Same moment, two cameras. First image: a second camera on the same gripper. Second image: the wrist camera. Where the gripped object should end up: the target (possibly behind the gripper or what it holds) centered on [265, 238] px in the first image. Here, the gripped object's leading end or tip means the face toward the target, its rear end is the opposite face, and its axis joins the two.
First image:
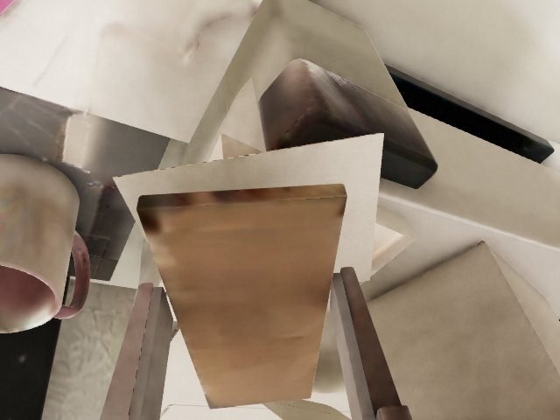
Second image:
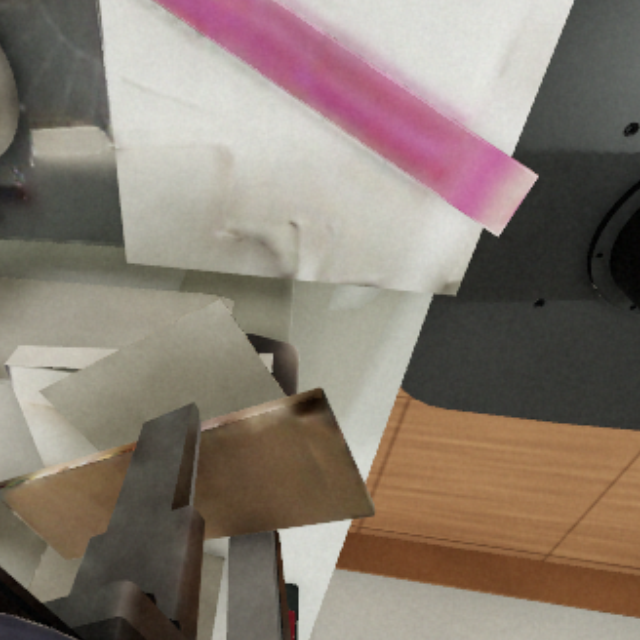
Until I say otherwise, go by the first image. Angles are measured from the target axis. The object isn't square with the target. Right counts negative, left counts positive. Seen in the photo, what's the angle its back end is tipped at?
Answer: 3.3°
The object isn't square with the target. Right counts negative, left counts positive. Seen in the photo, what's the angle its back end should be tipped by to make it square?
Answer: -3.3°
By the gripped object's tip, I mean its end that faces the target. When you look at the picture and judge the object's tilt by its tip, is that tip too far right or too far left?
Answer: The tip is too far right.
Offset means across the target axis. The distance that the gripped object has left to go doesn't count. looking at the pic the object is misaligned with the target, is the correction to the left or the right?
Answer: to the right
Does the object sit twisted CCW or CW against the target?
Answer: It sits twisted 5.3° CW.
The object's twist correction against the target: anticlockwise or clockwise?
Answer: The twist correction is anticlockwise.
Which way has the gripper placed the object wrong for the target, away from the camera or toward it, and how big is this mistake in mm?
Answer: Toward the camera, 6 mm.
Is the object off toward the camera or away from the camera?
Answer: toward the camera
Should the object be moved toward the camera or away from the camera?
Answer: away from the camera
